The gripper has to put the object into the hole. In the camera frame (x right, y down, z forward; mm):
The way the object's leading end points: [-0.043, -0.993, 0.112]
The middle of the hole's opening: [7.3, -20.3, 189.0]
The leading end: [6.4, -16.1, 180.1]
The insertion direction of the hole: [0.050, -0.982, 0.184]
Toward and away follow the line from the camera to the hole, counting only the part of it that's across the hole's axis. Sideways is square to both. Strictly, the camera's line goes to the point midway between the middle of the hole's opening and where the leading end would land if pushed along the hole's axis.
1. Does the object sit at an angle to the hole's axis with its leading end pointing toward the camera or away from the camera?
Toward
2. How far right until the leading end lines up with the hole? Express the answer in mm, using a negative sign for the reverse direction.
0.5
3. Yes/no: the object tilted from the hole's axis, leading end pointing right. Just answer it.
No
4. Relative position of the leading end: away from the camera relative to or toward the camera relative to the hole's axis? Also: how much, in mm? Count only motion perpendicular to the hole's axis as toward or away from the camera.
Toward, 8.0 mm
